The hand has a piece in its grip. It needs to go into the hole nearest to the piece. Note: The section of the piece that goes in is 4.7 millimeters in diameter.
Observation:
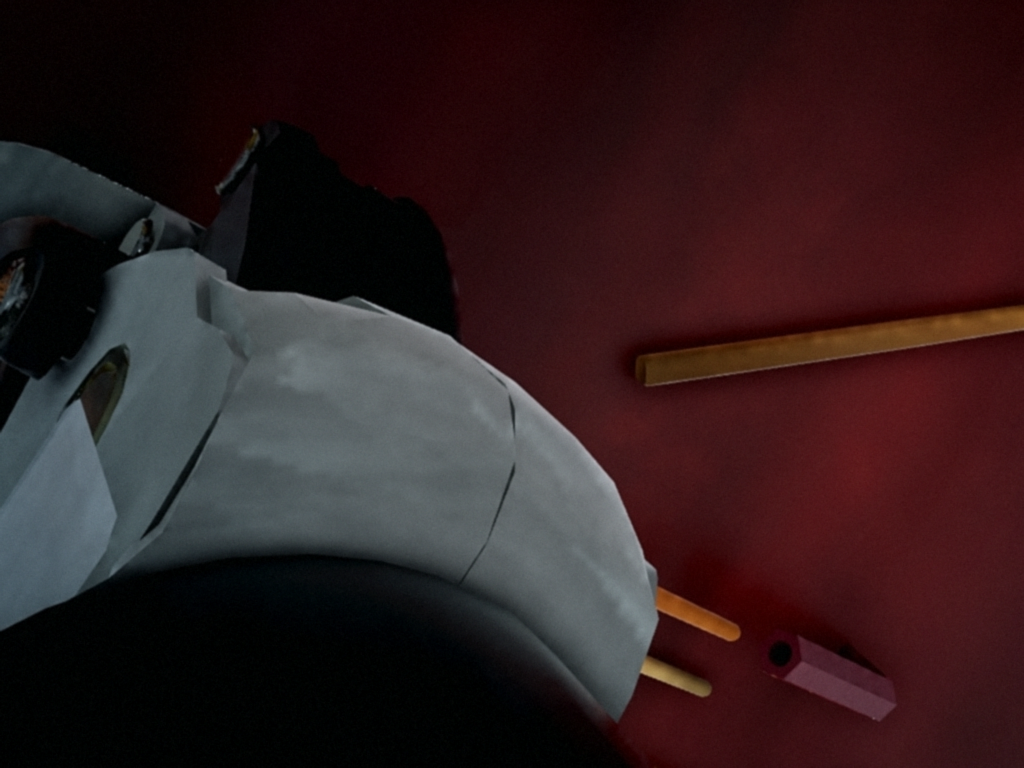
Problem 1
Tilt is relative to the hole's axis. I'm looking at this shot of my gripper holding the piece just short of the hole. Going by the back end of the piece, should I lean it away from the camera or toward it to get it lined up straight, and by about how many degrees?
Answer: Toward the camera, 5°
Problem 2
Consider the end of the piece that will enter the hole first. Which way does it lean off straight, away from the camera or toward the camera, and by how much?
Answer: Toward the camera, 5°
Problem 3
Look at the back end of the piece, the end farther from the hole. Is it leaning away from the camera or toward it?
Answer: Away
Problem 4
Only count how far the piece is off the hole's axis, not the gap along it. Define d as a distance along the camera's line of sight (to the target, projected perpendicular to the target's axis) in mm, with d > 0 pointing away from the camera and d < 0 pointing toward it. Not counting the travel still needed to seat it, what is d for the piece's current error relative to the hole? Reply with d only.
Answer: 7
